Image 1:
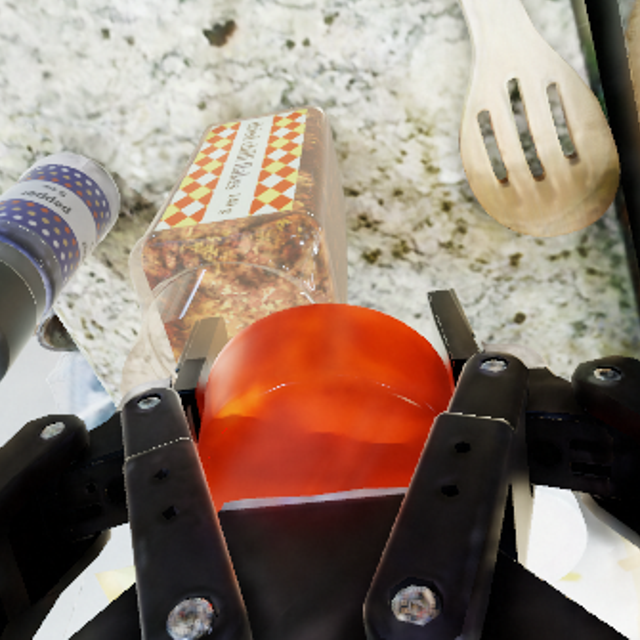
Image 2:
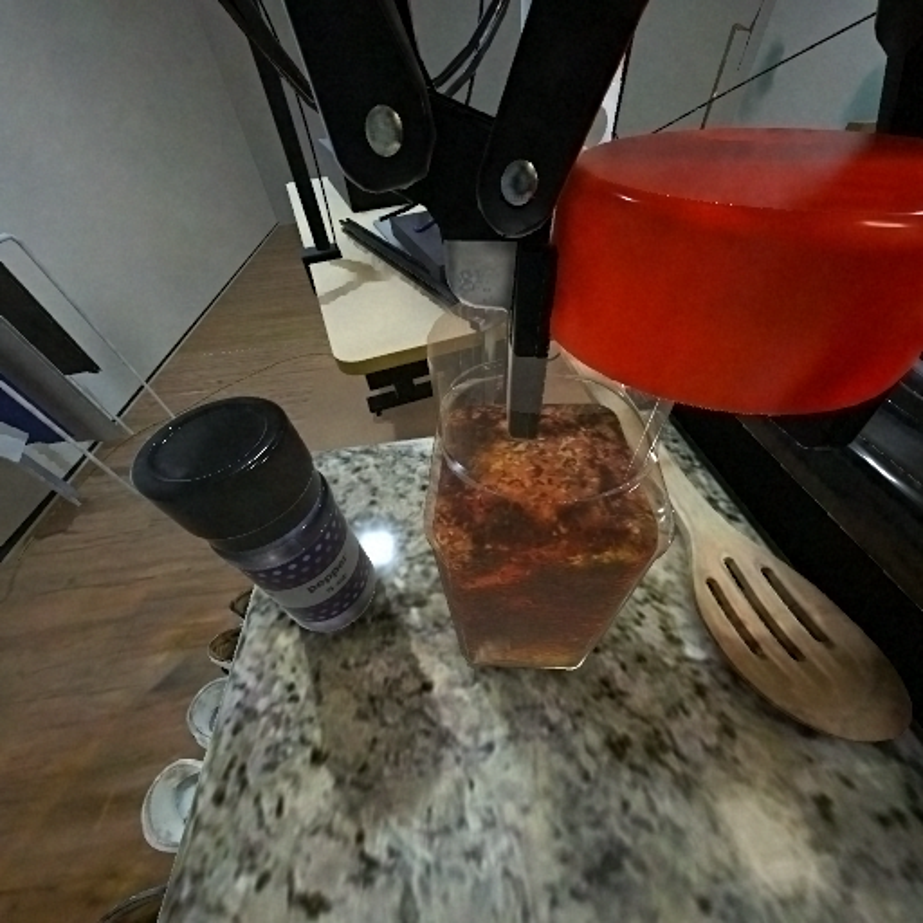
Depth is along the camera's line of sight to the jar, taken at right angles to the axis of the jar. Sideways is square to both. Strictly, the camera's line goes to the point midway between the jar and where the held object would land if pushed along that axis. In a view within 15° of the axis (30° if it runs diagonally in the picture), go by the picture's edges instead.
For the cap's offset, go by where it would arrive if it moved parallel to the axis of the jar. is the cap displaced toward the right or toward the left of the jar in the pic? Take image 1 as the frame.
toward the right
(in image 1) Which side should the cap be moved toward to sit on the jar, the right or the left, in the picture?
left
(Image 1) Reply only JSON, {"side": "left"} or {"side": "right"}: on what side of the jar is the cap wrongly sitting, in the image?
{"side": "right"}
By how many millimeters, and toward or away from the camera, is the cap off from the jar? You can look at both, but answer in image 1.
6.4 mm toward the camera.
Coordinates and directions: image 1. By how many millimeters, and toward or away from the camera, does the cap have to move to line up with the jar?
6.4 mm away from the camera.
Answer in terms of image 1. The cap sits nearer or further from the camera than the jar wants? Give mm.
Nearer, 6.4 mm.
